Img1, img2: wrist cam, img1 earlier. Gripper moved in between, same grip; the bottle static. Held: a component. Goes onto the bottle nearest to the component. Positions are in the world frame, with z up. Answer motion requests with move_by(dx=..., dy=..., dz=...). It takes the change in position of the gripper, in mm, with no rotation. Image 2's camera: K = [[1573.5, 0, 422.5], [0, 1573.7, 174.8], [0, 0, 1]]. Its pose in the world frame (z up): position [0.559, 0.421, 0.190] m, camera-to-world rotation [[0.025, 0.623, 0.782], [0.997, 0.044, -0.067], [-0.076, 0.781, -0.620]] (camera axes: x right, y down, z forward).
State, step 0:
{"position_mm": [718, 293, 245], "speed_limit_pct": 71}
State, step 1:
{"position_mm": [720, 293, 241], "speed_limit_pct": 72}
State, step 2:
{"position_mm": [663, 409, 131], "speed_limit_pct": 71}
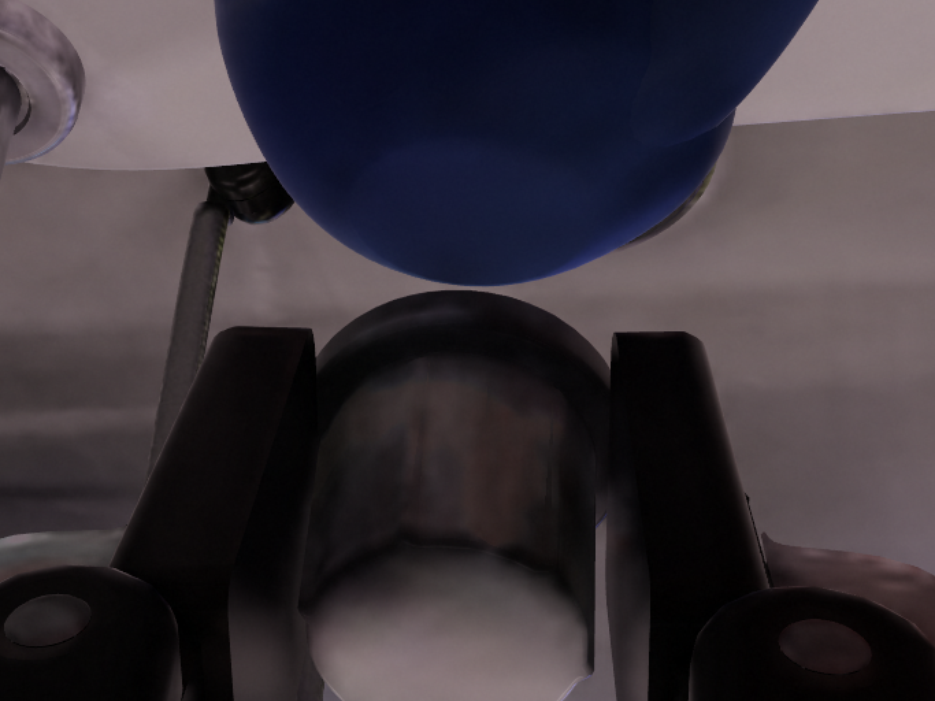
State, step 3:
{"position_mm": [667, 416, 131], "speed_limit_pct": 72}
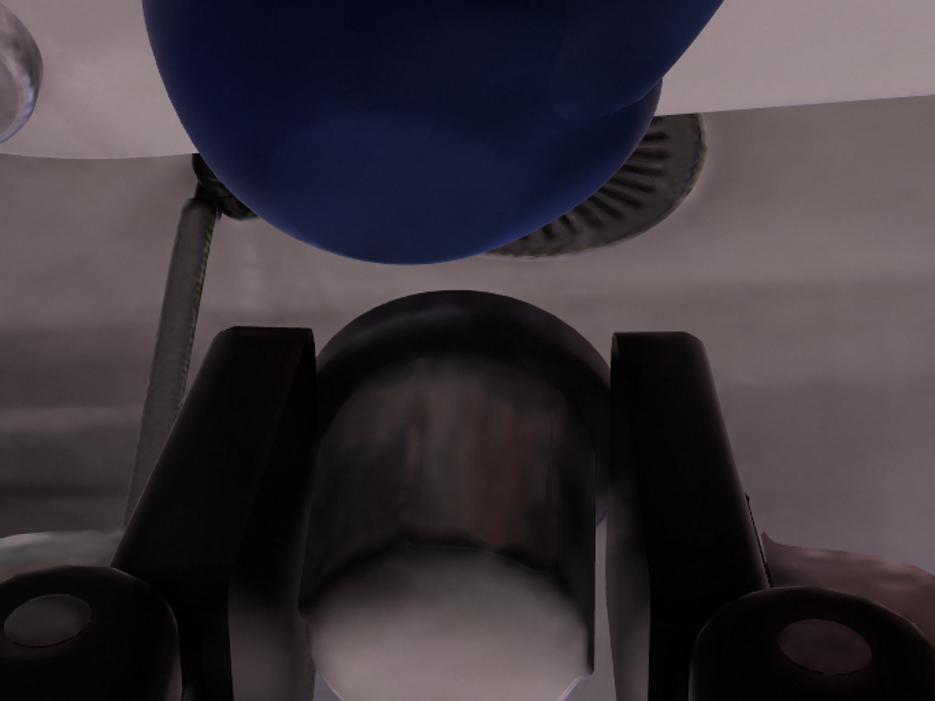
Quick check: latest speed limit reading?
72%
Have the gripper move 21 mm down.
move_by(dx=0, dy=0, dz=-21)
